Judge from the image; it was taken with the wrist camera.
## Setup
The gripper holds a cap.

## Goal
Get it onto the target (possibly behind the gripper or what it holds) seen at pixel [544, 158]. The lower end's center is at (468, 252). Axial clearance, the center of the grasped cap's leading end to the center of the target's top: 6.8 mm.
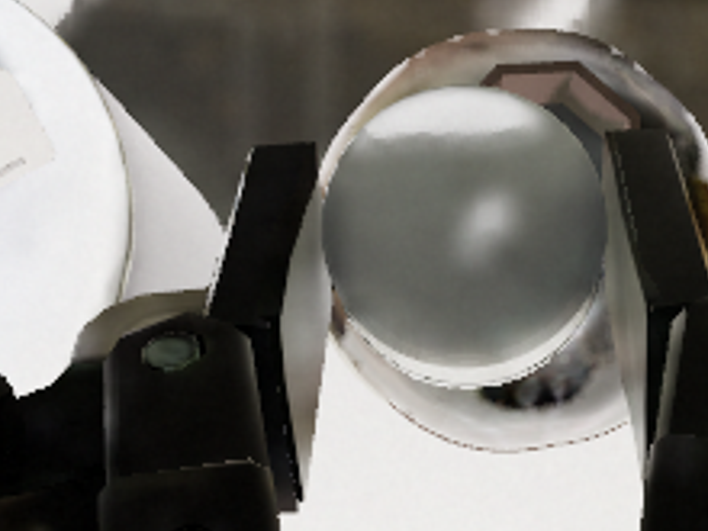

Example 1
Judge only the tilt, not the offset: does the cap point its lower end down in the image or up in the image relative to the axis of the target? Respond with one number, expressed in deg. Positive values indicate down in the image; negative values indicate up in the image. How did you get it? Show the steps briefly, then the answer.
Lower end at (468, 252)
20 mm back along its center line: (467, 223)
If it were straight, that would be at (471, 226)
The difference has a component of 2.6 px up in the image
At about 9.7 px/mm, that's 2.6 / 9.7 = 0.3 mm
Its rear end leans asin(0.3 / 20) = 1° that way, so its lower end points down in the image
Answer: 1
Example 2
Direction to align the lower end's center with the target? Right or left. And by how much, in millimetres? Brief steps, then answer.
Lower end at (468, 252), target at (544, 158)
Gap along the axis ≈ 6.8 mm
Pushed straight on, it lands at (467, 260)
Its miss has a component of 76.3 px left
Scale that way ≈ 8.39 px/mm
Offset = 76.3 / 8.39 = 9.1 mm
Answer: 9.1 mm right
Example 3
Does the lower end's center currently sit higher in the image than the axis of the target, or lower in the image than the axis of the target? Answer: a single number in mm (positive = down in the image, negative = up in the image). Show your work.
Lower end at (468, 252), target at (544, 158)
Gap along the axis ≈ 6.8 mm
Pushed straight on, it lands at (467, 260)
Its miss has a component of 102.6 px down in the image
Scale that way ≈ 8.28 px/mm
Offset = 102.6 / 8.28 = 12.4 mm
Answer: 12.4
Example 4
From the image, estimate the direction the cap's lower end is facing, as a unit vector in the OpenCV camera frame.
[-0.04, 0.16, 0.99]
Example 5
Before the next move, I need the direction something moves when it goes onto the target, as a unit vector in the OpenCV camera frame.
[-0.05, 0.15, 0.99]
